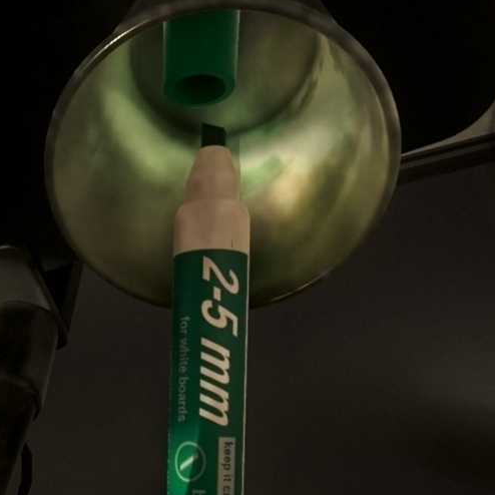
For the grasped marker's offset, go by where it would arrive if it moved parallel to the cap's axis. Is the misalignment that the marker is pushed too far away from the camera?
No
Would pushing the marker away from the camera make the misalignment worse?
No
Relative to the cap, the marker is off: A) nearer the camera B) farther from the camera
A
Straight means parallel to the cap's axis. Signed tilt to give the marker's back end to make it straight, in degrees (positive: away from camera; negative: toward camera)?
-4°
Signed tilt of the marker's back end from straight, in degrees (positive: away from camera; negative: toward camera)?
+4°
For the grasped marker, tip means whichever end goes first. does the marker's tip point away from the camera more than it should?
no
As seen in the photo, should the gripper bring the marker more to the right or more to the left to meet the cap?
It should bring it more to the left.
